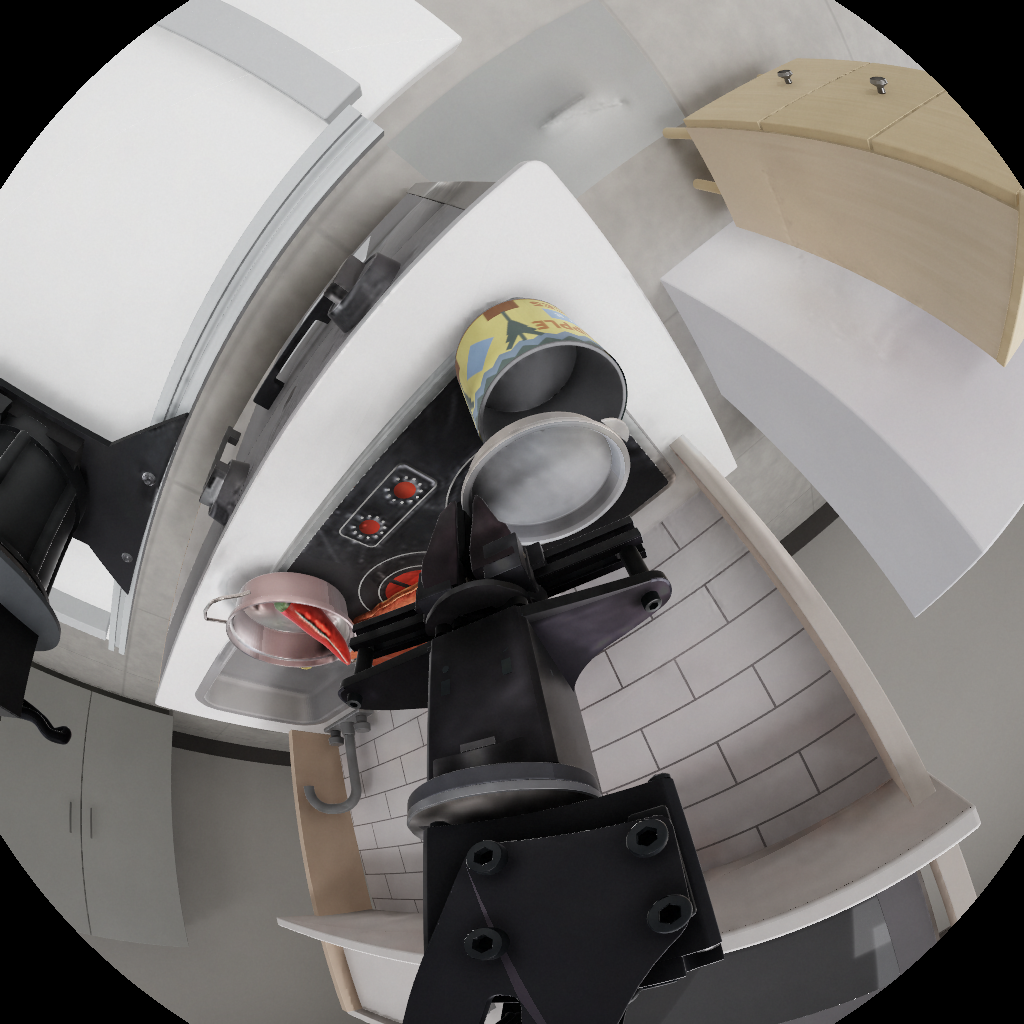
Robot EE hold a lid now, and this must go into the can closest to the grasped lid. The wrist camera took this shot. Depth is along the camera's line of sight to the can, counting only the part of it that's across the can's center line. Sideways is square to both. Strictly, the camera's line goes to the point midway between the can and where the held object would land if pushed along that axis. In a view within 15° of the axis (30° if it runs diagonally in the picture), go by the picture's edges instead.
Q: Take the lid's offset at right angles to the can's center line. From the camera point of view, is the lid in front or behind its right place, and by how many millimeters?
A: Behind, 8.5 mm
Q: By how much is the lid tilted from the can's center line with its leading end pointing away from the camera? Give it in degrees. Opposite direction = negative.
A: -2
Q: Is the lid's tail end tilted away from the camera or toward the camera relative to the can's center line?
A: away
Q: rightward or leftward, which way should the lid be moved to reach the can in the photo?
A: rightward
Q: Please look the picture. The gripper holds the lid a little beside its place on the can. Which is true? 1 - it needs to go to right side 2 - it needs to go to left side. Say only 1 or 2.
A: 1
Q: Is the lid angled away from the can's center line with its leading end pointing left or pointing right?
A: right
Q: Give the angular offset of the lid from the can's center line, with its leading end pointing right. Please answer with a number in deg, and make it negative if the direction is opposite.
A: 3
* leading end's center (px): (542, 473)
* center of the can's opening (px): (556, 414)
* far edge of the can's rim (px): (580, 460)
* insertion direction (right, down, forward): [-0.27, -0.70, 0.66]
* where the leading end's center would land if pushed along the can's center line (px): (529, 448)
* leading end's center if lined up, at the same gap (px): (572, 437)
